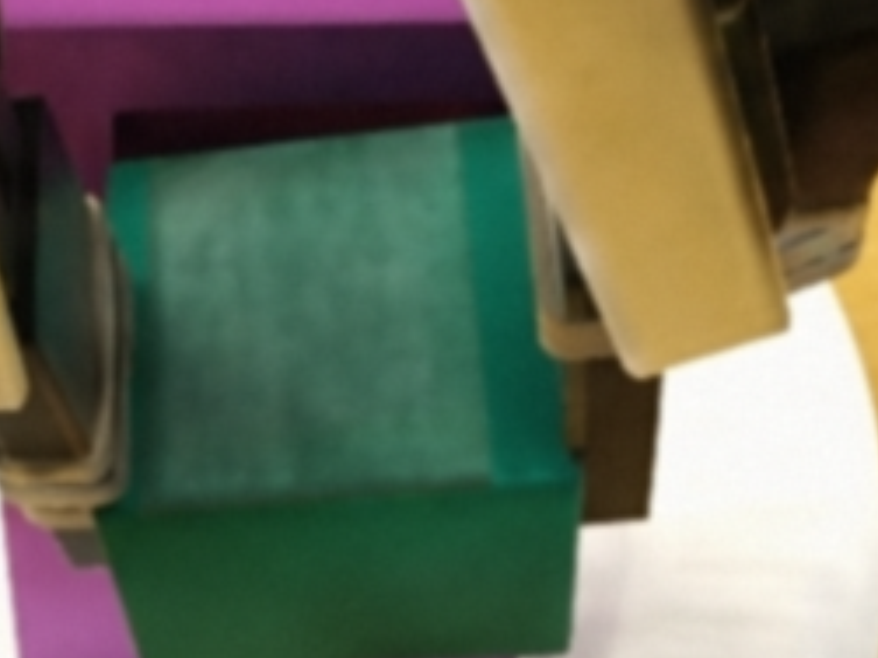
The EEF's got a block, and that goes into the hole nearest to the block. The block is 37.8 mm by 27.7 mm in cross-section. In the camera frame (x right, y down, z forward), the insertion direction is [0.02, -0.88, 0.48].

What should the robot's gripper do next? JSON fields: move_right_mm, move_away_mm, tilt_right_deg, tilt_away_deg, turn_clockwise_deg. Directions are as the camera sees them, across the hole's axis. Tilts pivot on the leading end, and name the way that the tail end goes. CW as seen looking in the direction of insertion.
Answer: {"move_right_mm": 0.3, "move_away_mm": 1.7, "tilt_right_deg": 1, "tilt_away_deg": 4, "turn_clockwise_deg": 10}
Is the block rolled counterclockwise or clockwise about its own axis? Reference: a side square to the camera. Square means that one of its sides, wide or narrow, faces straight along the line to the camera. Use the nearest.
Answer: counterclockwise
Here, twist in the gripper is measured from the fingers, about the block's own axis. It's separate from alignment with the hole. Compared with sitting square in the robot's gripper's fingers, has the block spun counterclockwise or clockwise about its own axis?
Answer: clockwise
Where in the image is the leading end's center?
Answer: [328, 235]
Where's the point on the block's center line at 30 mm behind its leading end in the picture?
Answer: [340, 500]
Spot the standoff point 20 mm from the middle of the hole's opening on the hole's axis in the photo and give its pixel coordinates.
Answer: [342, 393]
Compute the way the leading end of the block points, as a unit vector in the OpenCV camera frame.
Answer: [0.05, -0.84, 0.54]
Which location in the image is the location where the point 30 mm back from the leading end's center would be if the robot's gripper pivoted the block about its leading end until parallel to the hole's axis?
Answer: [347, 512]
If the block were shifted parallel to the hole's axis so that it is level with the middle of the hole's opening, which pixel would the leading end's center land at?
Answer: [326, 207]
